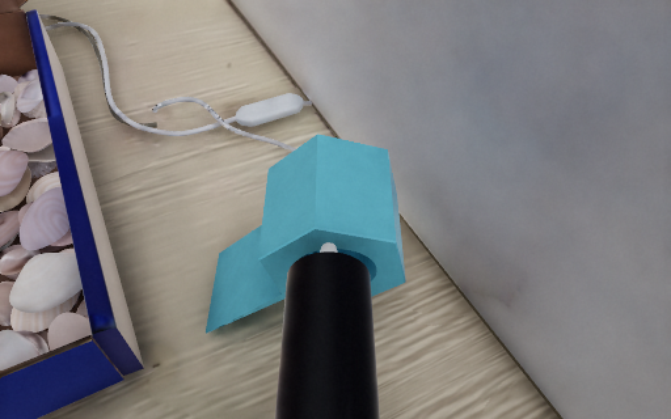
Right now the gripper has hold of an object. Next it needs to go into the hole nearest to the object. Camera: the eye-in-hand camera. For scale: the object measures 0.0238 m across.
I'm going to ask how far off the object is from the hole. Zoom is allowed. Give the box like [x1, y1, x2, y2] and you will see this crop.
[150, 69, 500, 419]
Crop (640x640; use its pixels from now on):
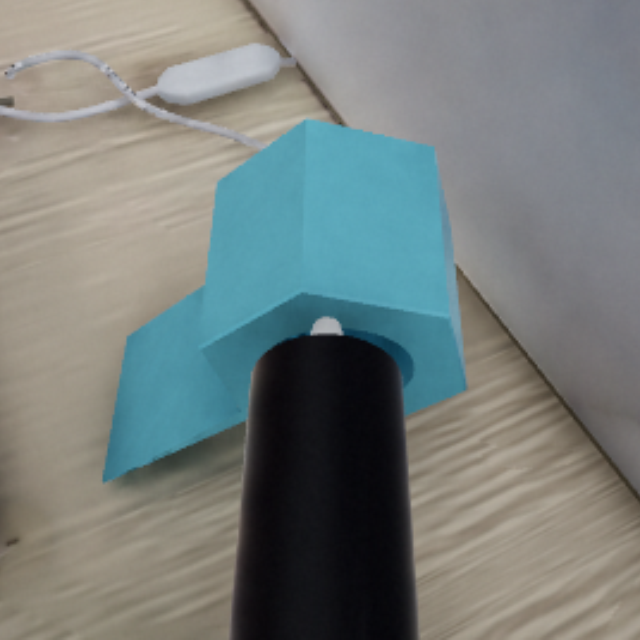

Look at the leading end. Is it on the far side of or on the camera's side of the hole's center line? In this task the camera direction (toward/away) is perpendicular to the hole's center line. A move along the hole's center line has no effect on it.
camera's side

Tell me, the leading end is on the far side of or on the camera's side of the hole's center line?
camera's side

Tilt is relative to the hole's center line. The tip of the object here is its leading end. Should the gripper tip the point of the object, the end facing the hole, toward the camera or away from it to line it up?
Toward the camera

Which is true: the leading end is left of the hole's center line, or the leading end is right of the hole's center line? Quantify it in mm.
left, 2 mm

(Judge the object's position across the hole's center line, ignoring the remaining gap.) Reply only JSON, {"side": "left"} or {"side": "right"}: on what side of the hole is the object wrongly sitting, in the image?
{"side": "left"}

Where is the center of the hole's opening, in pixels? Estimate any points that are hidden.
(337, 371)

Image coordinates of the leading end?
(326, 326)

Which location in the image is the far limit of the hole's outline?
(337, 407)

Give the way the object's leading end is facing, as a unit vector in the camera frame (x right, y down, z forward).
[0.00, -0.70, 0.72]

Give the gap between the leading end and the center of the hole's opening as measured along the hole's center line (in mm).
3 mm

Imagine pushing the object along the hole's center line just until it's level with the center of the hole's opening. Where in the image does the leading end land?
(327, 310)

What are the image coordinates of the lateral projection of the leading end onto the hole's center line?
(337, 386)
